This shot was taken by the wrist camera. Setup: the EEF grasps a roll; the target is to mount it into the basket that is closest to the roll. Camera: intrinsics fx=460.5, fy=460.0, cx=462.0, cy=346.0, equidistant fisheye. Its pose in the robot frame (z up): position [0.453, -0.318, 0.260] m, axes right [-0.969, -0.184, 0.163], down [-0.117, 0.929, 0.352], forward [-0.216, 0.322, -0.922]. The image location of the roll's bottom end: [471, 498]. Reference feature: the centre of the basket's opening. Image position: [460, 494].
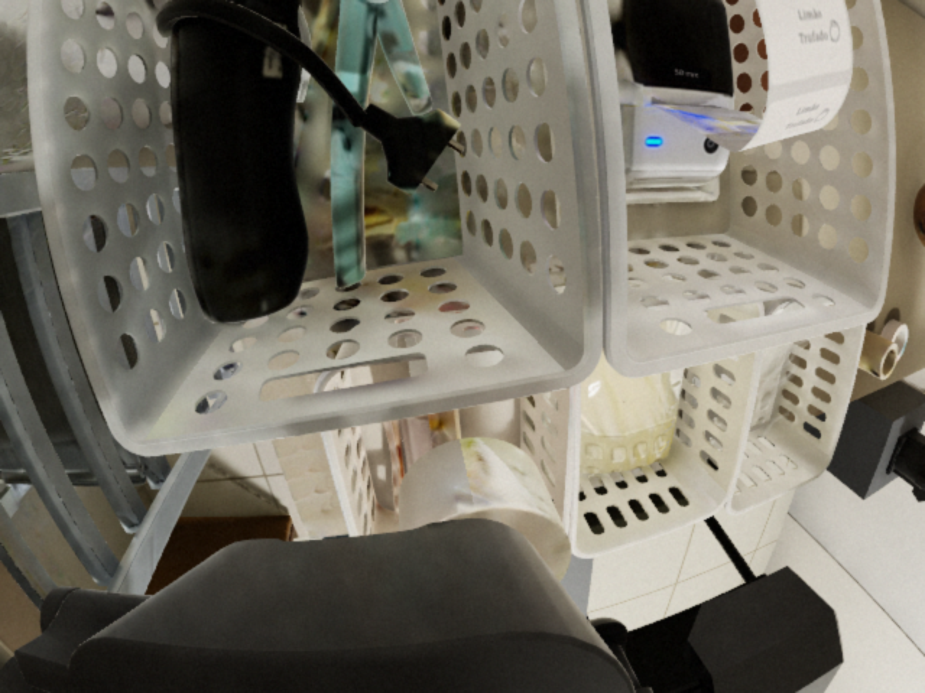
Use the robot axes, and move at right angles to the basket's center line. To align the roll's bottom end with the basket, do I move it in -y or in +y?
+y

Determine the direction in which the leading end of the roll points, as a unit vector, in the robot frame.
[-0.04, 0.00, -1.00]

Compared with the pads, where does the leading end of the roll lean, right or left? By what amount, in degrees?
0°

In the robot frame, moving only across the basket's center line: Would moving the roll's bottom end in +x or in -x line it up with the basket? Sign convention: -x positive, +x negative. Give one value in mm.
6

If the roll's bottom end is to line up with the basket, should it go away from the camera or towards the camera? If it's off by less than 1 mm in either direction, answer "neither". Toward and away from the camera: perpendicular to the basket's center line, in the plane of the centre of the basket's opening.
away

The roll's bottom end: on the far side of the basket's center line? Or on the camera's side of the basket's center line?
camera's side

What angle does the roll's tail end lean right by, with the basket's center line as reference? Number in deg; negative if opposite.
-2

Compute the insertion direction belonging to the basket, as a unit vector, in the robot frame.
[0.00, 0.00, -1.00]

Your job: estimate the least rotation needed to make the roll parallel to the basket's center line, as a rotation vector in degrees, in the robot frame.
[0, -2, 0]
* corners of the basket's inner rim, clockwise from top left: [315, 372], [574, 339], [559, 569], [375, 600]
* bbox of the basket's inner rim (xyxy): [315, 339, 574, 600]
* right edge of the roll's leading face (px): [541, 480]
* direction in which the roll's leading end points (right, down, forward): [-0.12, -0.35, 0.93]
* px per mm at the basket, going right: 2.0
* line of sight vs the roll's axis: 40°
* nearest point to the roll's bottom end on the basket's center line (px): [473, 542]
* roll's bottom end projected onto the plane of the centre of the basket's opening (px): [457, 451]
